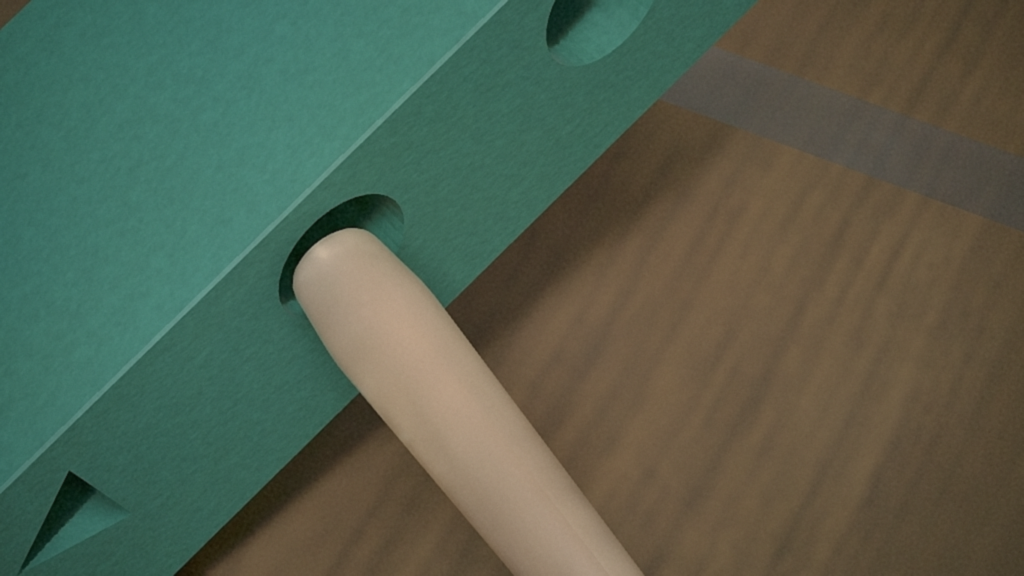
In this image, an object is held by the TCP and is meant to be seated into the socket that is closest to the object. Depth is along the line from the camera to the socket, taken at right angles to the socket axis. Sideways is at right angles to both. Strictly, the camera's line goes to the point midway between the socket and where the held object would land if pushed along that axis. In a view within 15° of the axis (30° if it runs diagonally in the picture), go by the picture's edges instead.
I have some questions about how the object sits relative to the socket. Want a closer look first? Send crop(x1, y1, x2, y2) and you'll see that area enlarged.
crop(100, 16, 660, 576)
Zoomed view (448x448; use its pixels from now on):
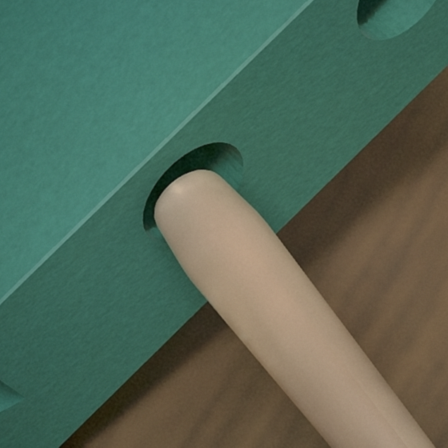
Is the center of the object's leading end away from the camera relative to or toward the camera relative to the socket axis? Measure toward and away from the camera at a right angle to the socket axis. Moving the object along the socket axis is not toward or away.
Toward
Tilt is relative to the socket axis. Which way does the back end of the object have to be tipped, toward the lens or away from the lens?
Toward the lens
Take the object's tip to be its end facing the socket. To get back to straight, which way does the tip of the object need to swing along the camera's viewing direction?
Away from the camera
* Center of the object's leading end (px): (179, 189)
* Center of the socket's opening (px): (193, 193)
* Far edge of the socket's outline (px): (217, 217)
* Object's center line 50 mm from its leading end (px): (348, 403)
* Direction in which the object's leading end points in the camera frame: [-0.60, -0.72, 0.35]
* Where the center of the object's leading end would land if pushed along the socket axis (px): (173, 183)
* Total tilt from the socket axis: 12°
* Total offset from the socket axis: 0.71 cm
